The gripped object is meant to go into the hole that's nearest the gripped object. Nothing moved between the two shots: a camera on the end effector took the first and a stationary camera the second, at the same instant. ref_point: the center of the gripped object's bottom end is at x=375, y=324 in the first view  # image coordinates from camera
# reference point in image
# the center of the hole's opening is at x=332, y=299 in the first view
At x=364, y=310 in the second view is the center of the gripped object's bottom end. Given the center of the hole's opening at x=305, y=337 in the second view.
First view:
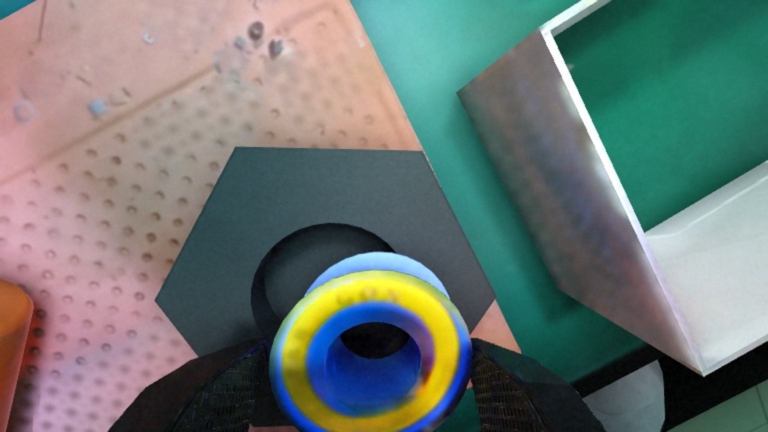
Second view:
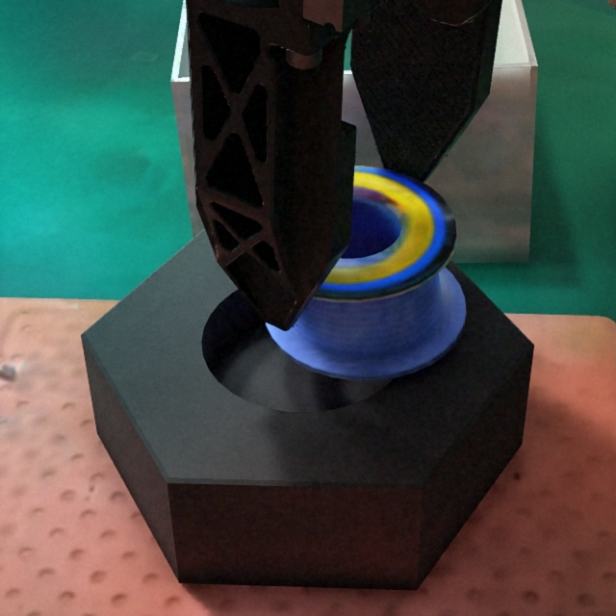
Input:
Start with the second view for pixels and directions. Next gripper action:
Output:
Move the gripped object 12.5 mm to the left and 6.6 mm nearer to the camera. Then push it straight in.
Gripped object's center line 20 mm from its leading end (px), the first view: x=379, y=370
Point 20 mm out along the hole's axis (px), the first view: x=324, y=339
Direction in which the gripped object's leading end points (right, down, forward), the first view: [-0.07, -0.18, 0.98]
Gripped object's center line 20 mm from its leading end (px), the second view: x=364, y=234
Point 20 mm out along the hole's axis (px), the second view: x=303, y=262
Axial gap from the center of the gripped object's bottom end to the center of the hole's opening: 1.7 mm
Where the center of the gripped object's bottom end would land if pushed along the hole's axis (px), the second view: x=364, y=316
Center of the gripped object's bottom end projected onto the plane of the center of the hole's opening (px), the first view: x=375, y=321
